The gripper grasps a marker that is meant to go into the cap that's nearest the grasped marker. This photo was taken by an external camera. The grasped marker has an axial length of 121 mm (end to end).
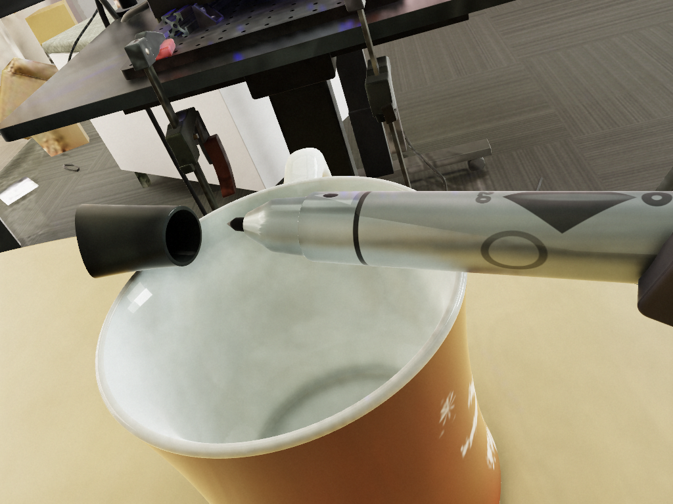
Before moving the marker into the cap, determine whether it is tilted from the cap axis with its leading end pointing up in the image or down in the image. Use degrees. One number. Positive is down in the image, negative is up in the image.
-1
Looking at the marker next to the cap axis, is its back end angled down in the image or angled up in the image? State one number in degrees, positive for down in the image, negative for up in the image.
1
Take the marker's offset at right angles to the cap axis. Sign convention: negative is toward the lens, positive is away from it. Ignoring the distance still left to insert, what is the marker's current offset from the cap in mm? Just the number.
-9.0
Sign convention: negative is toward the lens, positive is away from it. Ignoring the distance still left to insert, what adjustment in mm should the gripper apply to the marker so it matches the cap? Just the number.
9.0
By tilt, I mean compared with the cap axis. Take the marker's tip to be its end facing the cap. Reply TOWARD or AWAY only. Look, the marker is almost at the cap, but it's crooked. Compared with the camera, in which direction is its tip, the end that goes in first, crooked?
AWAY
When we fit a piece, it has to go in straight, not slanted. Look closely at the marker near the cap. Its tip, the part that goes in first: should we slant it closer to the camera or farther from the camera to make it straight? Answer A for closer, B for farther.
A
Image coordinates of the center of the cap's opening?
(183, 236)
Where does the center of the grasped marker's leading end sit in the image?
(226, 223)
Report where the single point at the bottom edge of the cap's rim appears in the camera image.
(183, 262)
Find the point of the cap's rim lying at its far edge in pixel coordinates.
(200, 236)
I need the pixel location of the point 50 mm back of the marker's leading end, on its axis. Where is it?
(433, 230)
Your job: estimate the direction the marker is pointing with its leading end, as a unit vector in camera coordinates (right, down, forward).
[-0.89, -0.05, 0.46]
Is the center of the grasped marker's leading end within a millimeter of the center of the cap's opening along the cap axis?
No
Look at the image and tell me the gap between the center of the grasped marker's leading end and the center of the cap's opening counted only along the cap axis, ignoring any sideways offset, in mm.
20.1 mm
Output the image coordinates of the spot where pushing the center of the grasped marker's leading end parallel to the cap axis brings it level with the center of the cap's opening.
(159, 222)
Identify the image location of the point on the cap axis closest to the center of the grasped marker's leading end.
(247, 237)
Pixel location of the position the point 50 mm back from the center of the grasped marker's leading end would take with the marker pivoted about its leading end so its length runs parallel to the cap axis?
(436, 226)
